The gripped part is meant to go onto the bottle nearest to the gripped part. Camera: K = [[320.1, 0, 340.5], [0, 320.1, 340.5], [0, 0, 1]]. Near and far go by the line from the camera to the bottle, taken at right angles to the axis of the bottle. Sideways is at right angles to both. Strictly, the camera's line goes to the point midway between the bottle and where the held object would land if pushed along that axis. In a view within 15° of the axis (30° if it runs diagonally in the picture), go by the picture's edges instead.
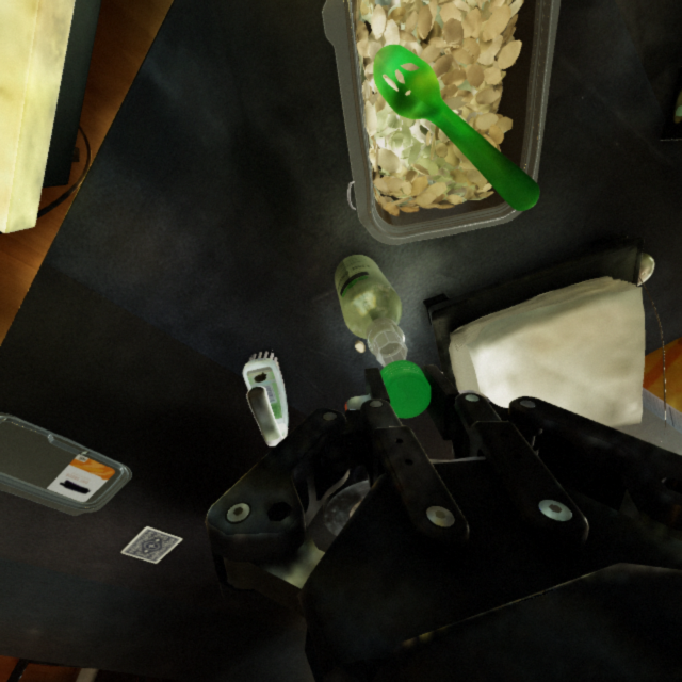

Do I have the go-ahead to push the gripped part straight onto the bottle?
Not yet. Swing the gripped part's back end 12 degrees away from the viewer, pivoting on its leading end. Shift the gripped part 2.2 mm to the right and 4.3 mm away from the viewer. Then push it straight on.
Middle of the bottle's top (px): x=392, y=354
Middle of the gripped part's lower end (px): x=399, y=381
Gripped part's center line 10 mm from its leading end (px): x=403, y=389
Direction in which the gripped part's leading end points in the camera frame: [-0.01, -0.31, 0.95]
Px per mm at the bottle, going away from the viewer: 1.3
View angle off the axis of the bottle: 35 degrees
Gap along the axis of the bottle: 31.7 mm
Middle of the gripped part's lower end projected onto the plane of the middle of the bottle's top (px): x=386, y=350
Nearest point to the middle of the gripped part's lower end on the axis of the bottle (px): x=406, y=385
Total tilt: 12 degrees
